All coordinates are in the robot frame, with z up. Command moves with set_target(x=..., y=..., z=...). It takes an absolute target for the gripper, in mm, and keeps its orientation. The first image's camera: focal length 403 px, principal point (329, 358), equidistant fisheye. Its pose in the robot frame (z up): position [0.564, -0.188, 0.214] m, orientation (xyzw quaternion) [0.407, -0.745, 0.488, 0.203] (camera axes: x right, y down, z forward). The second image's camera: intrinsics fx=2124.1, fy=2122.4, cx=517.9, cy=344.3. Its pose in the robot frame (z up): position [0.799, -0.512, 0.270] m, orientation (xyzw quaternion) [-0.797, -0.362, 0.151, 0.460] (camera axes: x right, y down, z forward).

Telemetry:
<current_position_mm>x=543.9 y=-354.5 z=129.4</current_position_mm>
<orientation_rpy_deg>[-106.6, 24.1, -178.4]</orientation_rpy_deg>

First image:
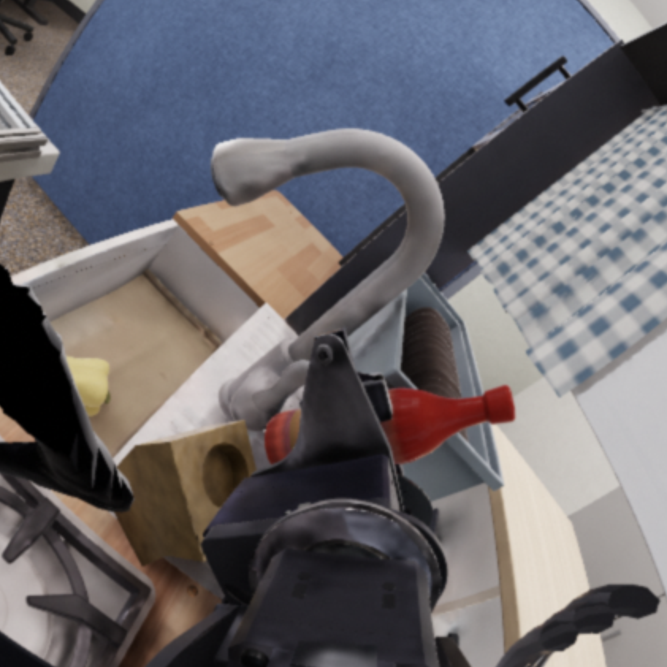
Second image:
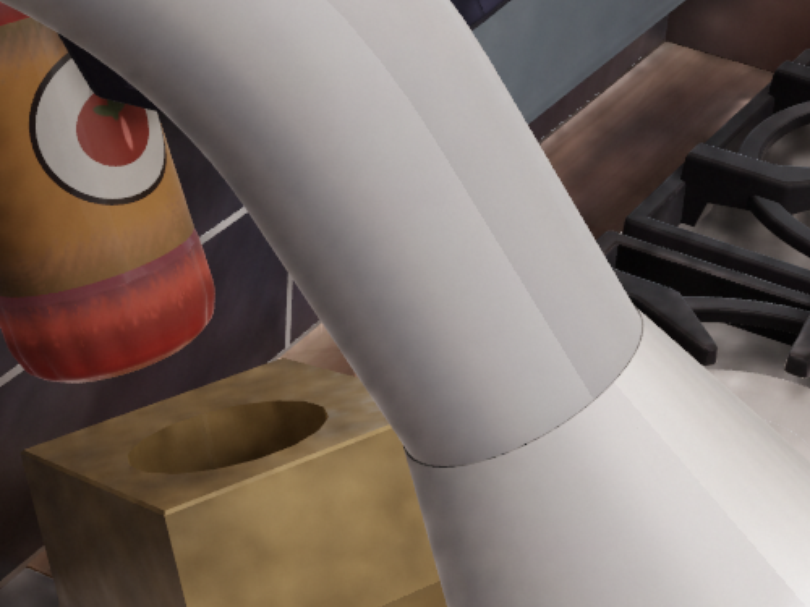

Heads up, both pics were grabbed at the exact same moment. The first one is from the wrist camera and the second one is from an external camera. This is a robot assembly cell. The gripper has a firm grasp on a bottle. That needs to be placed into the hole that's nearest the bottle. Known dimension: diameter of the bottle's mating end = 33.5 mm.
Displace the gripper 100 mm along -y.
set_target(x=543.9, y=-454.5, z=129.4)
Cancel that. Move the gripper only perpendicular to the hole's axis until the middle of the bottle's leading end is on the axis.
set_target(x=537.7, y=-335.2, z=126.8)
